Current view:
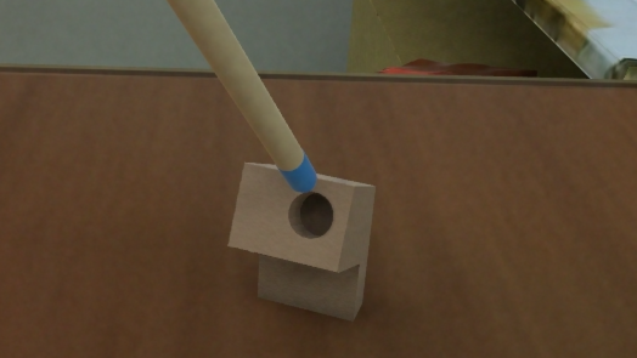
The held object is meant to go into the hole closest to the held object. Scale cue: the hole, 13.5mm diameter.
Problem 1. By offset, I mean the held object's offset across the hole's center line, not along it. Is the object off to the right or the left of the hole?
It's off to the right.
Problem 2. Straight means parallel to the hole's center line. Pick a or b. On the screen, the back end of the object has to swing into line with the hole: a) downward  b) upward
a
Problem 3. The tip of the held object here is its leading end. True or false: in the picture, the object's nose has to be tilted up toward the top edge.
True
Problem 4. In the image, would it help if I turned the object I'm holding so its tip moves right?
No
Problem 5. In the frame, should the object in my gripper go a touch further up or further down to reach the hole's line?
down
